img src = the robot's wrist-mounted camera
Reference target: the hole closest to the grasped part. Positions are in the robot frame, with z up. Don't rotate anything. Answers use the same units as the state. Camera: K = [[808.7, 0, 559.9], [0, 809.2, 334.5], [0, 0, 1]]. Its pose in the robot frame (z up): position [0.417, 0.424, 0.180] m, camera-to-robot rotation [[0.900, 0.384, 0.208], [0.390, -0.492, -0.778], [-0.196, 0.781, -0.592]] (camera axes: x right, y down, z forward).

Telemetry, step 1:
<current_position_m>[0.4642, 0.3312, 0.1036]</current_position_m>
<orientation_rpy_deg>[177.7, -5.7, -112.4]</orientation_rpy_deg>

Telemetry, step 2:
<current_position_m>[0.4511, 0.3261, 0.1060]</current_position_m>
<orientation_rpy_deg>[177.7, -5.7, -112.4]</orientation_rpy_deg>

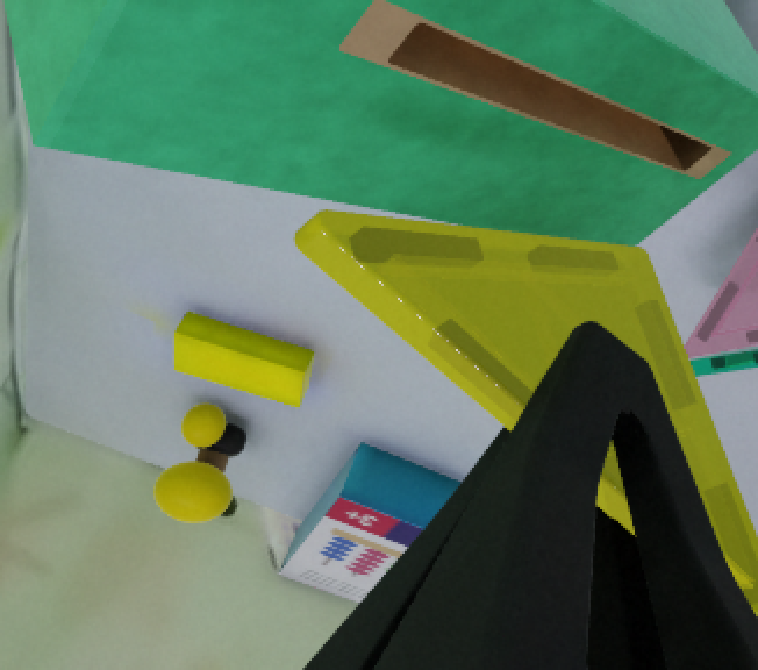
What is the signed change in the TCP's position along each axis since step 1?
[-0.0131, -0.0051, 0.0024]
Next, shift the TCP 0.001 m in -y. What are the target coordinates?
[0.4511, 0.3251, 0.1060]
